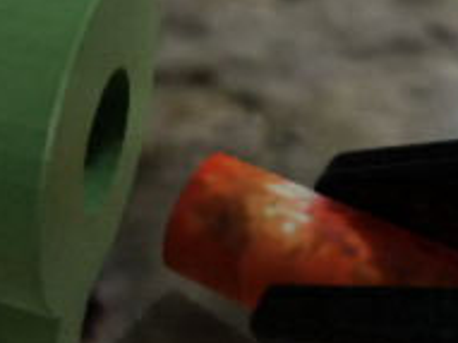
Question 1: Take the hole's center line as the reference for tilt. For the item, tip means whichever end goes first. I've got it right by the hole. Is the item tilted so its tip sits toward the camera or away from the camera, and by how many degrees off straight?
Tip away from the camera, 13°
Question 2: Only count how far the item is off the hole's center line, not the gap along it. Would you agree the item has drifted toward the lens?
No
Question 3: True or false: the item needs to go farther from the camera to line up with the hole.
False
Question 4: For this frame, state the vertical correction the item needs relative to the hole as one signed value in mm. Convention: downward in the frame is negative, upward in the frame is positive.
+7 mm
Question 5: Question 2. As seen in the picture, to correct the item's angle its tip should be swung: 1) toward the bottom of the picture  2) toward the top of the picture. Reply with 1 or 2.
1
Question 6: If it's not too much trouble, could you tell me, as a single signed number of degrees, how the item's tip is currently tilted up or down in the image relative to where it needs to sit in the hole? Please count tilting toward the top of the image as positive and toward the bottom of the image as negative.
+10°
